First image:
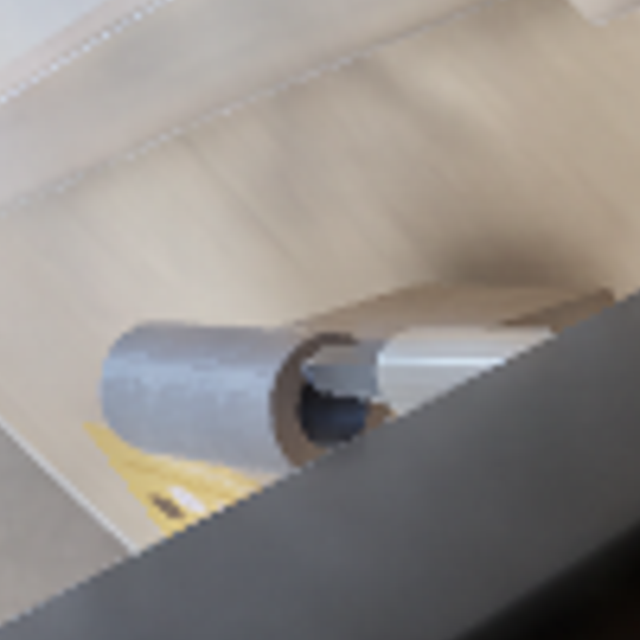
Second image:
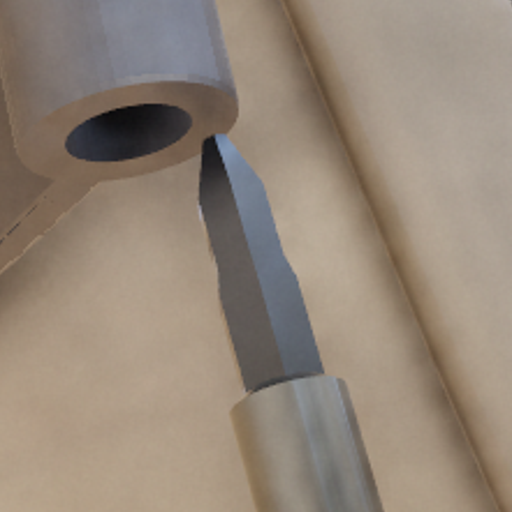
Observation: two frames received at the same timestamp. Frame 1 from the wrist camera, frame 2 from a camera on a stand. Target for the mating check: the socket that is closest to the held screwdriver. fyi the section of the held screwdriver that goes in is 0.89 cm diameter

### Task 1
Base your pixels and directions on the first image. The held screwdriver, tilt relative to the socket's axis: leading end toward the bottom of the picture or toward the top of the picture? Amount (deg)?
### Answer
1° down
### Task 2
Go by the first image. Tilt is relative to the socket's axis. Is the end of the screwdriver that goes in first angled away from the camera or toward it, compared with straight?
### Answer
away
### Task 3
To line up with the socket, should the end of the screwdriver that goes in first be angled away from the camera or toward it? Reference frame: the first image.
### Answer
toward
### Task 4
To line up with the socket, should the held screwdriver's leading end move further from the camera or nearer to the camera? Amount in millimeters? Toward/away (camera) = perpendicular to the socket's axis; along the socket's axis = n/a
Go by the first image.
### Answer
4.8 mm further
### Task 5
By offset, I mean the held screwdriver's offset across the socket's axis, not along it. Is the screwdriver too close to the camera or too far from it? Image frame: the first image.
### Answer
Too close
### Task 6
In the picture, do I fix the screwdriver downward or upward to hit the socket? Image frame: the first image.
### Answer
Fix it downward in the picture.
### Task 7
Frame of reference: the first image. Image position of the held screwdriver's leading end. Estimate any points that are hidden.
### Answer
(309, 369)
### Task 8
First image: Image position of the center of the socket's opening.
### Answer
(333, 407)
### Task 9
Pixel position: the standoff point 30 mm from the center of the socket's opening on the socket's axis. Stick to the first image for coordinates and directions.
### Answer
(489, 424)
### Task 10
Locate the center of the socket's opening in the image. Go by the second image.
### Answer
(128, 133)
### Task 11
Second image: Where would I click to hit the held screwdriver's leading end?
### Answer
(214, 139)
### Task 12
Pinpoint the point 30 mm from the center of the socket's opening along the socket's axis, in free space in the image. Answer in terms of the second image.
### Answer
(208, 503)
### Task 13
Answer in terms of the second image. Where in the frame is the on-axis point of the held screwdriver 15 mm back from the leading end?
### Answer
(264, 318)
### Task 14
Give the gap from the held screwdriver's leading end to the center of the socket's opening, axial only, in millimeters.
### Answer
1.8
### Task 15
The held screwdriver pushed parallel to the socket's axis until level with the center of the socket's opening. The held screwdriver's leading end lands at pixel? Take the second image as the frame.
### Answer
(209, 118)
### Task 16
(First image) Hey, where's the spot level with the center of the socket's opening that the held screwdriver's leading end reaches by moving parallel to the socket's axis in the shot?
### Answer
(301, 368)
